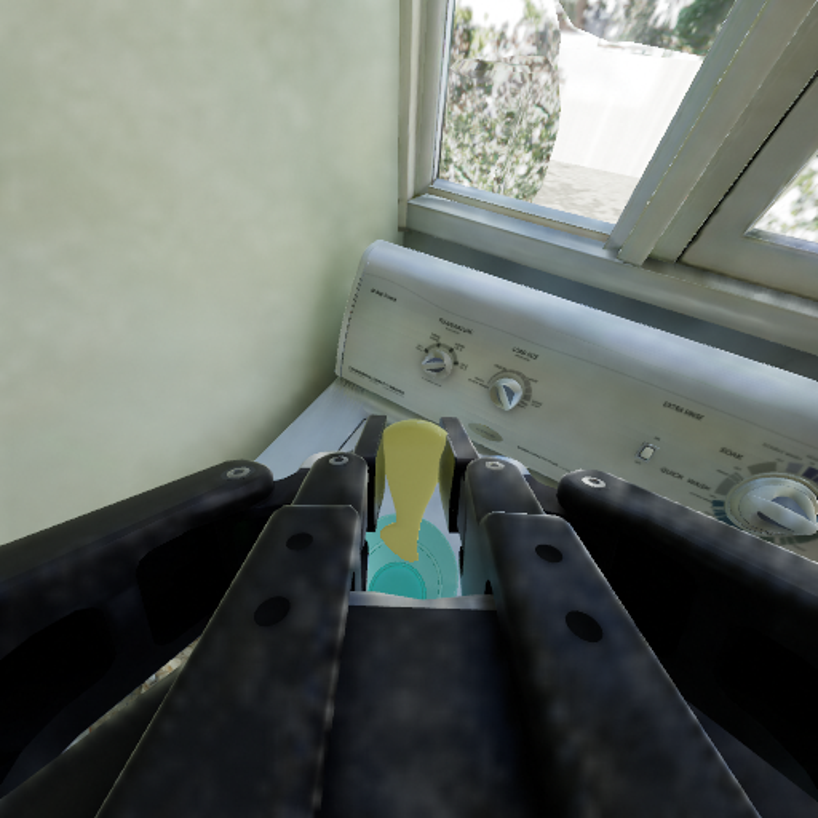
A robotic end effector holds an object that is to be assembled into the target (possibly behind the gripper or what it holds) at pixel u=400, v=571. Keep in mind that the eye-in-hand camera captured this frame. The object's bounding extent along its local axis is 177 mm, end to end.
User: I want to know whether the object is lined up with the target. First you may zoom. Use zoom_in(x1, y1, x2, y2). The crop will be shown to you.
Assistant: zoom_in(300, 440, 550, 690)
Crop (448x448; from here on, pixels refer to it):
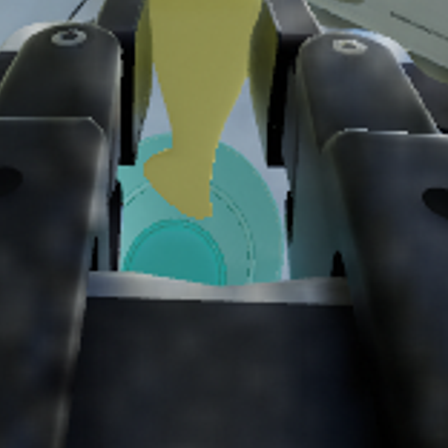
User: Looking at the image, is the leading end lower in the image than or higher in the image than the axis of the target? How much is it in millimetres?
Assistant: higher, 5.7 mm
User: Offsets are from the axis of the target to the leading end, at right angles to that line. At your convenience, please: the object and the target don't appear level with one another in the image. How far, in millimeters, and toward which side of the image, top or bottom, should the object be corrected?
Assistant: Toward the bottom, 5.7 mm
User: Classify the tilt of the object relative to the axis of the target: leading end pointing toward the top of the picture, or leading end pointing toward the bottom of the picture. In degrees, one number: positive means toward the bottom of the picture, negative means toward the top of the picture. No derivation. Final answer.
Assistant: 0
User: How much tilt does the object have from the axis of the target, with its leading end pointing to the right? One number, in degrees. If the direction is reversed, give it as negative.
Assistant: 1
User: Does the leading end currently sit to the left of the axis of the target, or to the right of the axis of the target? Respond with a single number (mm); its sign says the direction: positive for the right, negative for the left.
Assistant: 7.0
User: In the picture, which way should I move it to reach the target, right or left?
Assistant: left
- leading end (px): [197, 217]
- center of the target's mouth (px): [179, 235]
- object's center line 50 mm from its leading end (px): [202, 185]
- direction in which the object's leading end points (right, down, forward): [-0.03, 0.61, 0.79]
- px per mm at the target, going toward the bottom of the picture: 2.7
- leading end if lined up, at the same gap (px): [180, 233]
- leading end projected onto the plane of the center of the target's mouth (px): [196, 220]
